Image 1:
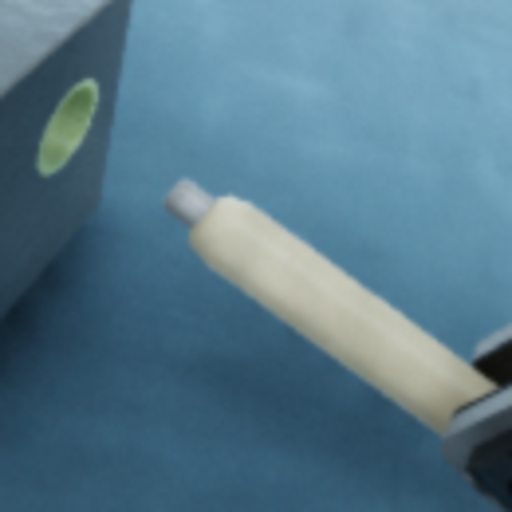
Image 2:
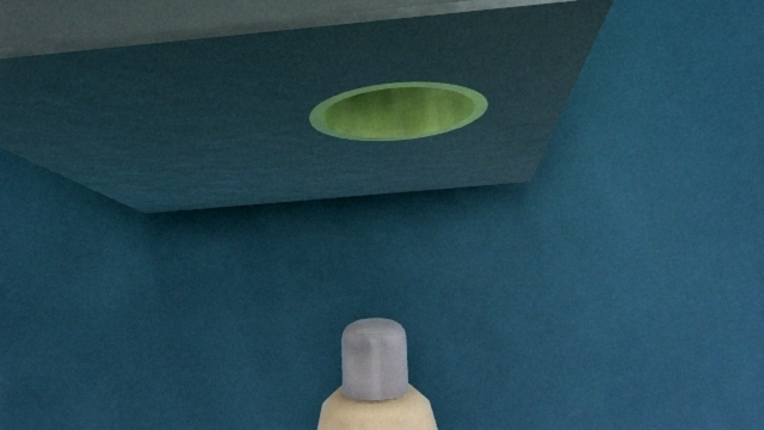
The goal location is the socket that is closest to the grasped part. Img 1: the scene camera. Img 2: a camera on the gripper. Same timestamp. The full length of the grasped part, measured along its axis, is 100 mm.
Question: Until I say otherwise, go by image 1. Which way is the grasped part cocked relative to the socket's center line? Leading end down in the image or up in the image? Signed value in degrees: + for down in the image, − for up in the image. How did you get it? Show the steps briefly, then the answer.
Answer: Leading end at [170, 190]
50 mm back along its center line: [405, 362]
If it were straight, that would be at [440, 315]
The difference has a component of 58.7 px down in the image
At about 5.76 px/mm, that's 58.7 / 5.76 = 10.2 mm
Its back end leans asin(10.2 / 50) = 12° that way, so its leading end points up in the image
So: -12
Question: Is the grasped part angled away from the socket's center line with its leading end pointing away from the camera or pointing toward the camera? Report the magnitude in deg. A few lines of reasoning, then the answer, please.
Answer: If it were straight, the grasped part would be seen about 78° from end-on
It's seen about 86° from end-on
Its back end leans 86 - 78 = 8° away from the camera, so its leading end points toward the camera
So: toward, 8°
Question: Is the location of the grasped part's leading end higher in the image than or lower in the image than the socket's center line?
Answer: lower
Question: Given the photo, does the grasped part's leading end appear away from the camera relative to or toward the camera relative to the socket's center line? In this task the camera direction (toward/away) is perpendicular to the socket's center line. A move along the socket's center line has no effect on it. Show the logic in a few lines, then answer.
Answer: Image 1: leading end at [170, 190], socket at [68, 127]
Image 2: leading end at [373, 321], socket at [398, 114]
Let g be the gap along the axis, d the offset away from image 1's camera, and s the offset downward in image 1
s ≈ 2.4 mm
In image 1 it looks 18.5 mm out along the axis: 0.95 g + 0.32 d = 18.5
In image 2 it looks -3.8 mm across the axis (right is positive): 0.71 d - 0.7 s = -3.8
Solving: g = 20.5 mm, d = -3.0 mm
So: toward
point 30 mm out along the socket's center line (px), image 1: [232, 203]
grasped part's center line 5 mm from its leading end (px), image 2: [375, 373]
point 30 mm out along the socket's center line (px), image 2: [420, 421]
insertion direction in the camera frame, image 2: [-0.06, -0.98, 0.19]
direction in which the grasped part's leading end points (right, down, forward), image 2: [-0.03, -1.00, -0.06]
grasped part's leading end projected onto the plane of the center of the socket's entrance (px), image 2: [360, 116]
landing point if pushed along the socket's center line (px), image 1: [56, 137]
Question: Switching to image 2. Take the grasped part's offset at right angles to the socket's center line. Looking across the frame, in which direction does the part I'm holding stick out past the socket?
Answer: To the left.
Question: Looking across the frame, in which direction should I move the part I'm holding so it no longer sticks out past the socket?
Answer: To the right.
